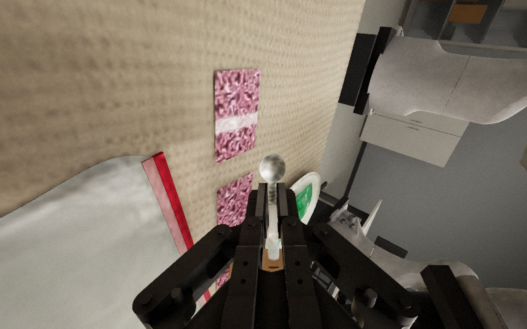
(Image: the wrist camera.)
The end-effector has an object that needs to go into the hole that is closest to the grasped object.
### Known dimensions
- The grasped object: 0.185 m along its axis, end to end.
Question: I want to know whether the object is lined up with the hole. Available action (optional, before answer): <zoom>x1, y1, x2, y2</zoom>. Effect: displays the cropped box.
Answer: <zoom>240, 210, 340, 310</zoom>
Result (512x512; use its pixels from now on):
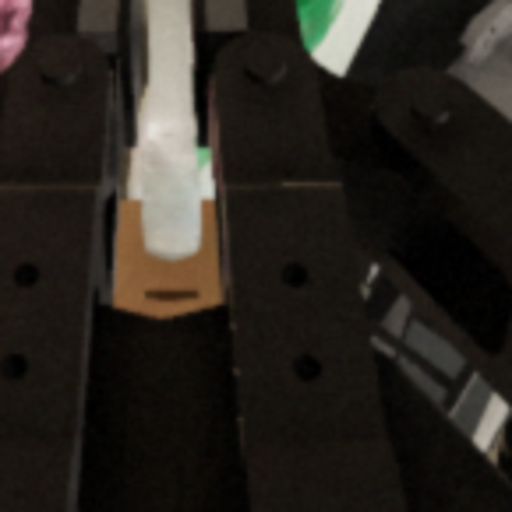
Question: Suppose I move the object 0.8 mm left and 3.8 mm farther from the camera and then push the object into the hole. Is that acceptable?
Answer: No. Tilt the object's tail end 6.6° farther from the camera, pivoting on its leading end. Then make that move, and slide it straight in.
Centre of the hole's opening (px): [171, 295]
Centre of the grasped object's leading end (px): [172, 257]
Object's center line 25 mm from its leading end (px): [171, 216]
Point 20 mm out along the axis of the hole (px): [168, 258]
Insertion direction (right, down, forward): [0.06, 0.75, 0.65]
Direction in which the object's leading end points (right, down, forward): [0.04, 0.67, 0.74]
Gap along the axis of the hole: 27.8 mm
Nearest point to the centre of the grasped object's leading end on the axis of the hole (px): [167, 242]
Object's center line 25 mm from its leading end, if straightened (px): [168, 204]
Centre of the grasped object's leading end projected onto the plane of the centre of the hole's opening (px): [175, 310]
